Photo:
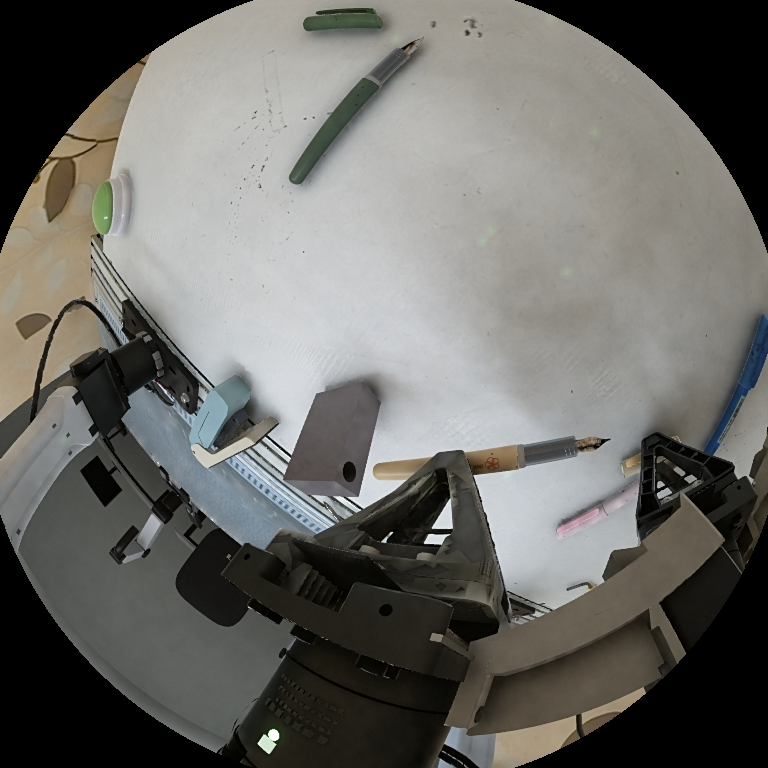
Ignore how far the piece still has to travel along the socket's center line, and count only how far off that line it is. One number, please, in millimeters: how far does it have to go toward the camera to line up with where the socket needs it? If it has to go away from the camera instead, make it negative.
+8.8 mm
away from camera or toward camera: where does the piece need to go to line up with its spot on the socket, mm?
toward camera, 8.8 mm
